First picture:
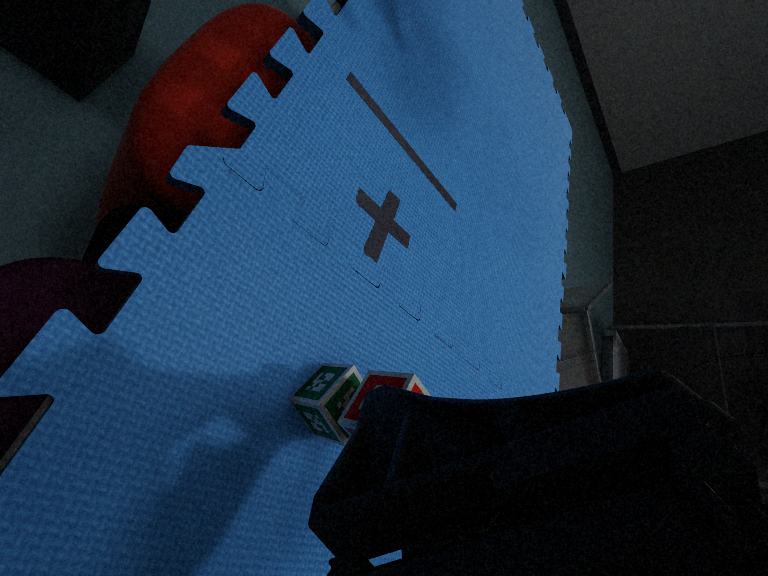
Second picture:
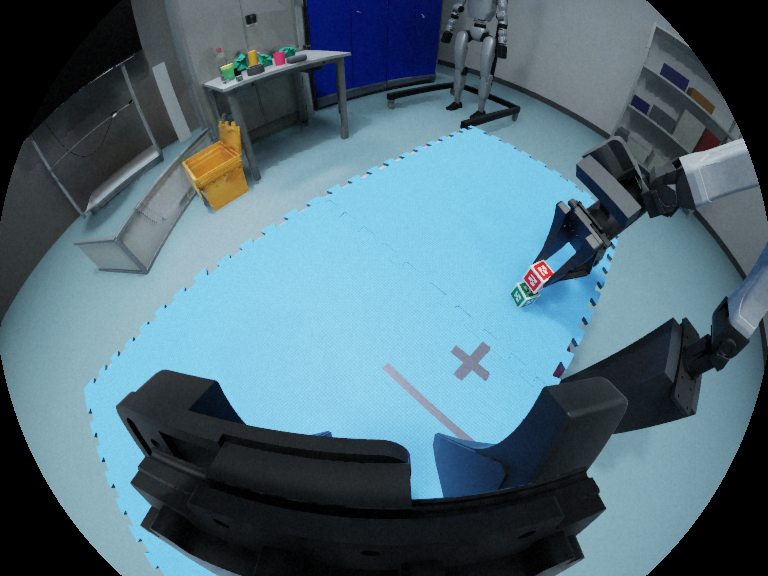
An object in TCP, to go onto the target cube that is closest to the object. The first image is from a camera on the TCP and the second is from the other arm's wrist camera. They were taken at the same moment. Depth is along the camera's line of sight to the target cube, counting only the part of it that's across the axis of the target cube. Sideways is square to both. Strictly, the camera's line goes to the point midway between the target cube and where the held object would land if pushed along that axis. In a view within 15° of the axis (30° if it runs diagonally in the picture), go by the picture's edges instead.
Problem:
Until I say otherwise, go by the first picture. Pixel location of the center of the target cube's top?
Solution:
[350, 404]

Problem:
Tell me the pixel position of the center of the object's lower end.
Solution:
[370, 412]

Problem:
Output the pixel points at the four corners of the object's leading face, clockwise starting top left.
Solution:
[368, 369], [397, 404], [371, 457], [336, 422]

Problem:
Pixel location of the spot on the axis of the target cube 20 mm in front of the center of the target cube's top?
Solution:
[374, 409]

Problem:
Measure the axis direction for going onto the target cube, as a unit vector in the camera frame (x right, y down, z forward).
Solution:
[-0.72, 0.12, 0.69]

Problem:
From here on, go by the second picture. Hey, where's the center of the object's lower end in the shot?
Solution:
[534, 282]

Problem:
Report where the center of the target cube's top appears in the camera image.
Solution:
[528, 288]

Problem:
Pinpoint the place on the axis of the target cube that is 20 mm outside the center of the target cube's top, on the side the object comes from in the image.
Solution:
[534, 282]

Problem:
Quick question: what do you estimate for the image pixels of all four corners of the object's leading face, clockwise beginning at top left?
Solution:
[521, 278], [534, 270], [546, 286], [534, 294]

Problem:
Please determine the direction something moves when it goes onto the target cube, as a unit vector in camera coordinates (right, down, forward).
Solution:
[0.00, 0.52, 0.86]

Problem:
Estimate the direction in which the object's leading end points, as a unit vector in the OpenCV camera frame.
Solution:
[0.00, 0.52, 0.85]

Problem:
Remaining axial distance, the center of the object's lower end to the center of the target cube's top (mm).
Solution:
17.8 mm

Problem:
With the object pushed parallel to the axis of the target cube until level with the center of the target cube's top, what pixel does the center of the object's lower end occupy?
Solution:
[529, 288]

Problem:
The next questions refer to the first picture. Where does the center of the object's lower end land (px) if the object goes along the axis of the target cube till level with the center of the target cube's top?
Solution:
[349, 408]

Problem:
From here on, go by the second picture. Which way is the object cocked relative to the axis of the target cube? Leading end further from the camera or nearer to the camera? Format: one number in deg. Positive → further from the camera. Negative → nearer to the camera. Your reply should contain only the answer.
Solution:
0.0

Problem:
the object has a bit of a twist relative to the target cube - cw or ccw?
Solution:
ccw

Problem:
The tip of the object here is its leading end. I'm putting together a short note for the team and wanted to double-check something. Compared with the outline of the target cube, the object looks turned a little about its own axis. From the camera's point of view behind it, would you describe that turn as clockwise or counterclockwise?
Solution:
Counterclockwise

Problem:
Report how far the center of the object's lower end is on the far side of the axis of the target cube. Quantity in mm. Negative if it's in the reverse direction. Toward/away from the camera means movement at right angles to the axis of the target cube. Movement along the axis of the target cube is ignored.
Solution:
2.3

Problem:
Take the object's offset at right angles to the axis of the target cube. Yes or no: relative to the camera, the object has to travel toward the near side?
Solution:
Yes
